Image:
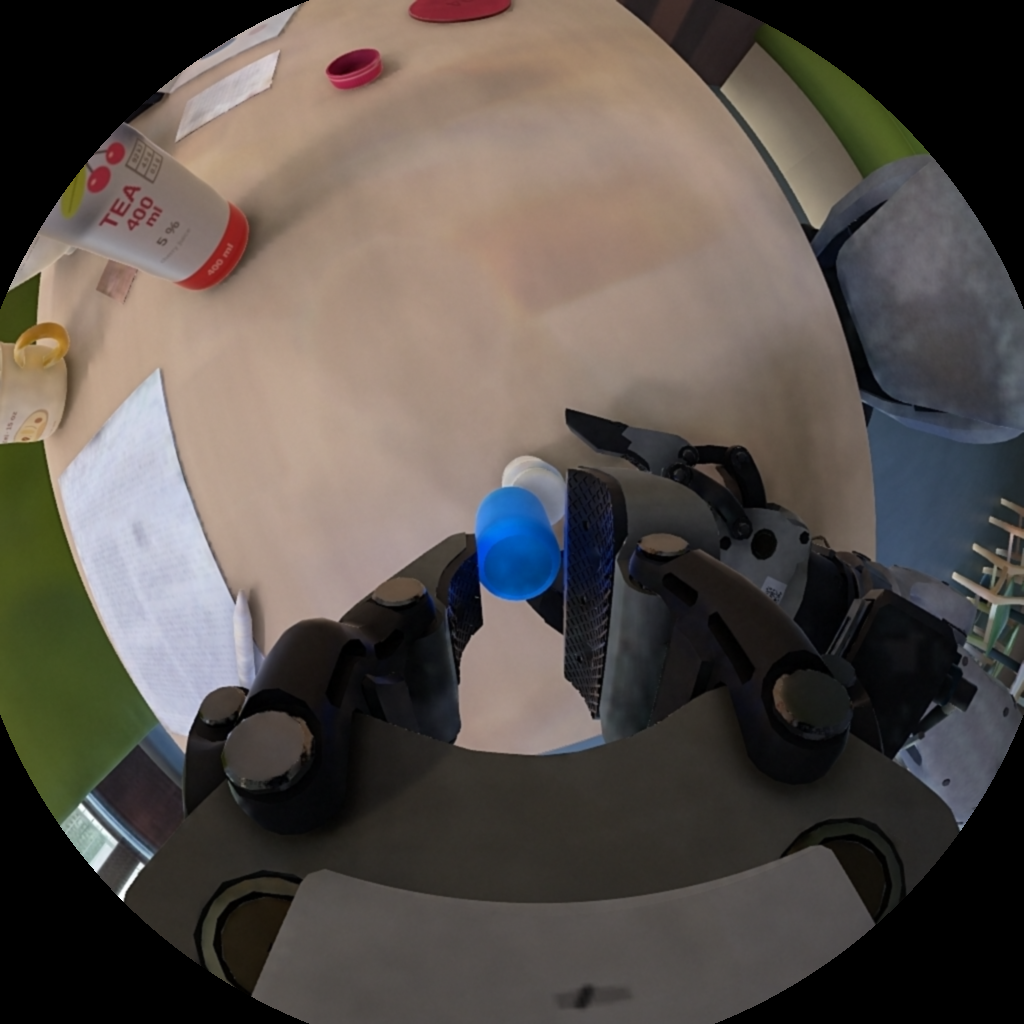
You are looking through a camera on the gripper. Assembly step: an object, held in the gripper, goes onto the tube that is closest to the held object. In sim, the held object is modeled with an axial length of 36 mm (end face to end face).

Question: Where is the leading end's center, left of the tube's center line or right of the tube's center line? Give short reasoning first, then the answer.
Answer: Leading end at (511, 520), tube at (539, 499)
Gap along the axis ≈ 5.1 mm
Pushed straight on, it lands at (510, 517)
Its miss has a component of 29.1 px left
Scale that way ≈ 2.74 px/mm
Offset = 29.1 / 2.74 = 10.6 mm
Answer: left

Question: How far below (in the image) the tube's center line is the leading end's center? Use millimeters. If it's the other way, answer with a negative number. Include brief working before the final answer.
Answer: Leading end at (511, 520), tube at (539, 499)
Gap along the axis ≈ 5.1 mm
Pushed straight on, it lands at (510, 517)
Its miss has a component of 16.9 px down in the image
Scale that way ≈ 2.7 px/mm
Offset = 16.9 / 2.7 = 6.3 mm
Answer: 6.3

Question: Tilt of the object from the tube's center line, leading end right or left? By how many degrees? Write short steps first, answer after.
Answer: Leading end at (511, 520)
30 mm back along its center line: (516, 556)
If it were straight, that would be at (514, 543)
The difference has a component of 1.9 px right
At about 3.61 px/mm, that's 1.9 / 3.61 = 0.5 mm
Its rear end leans asin(0.5 / 30) = 1° that way, so its leading end points left
Answer: left, 1°

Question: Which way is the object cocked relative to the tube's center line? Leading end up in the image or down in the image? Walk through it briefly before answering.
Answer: Leading end at (511, 520)
30 mm back along its center line: (516, 556)
If it were straight, that would be at (514, 543)
The difference has a component of 13.5 px down in the image
At about 3.45 px/mm, that's 13.5 / 3.45 = 3.9 mm
Its rear end leans asin(3.9 / 30) = 7° that way, so its leading end points up in the image
Answer: up

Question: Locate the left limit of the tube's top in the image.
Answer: (509, 500)

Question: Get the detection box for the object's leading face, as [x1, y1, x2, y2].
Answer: [476, 486, 545, 551]

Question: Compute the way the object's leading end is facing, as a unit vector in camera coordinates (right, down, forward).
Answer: [-0.05, -0.32, 0.95]
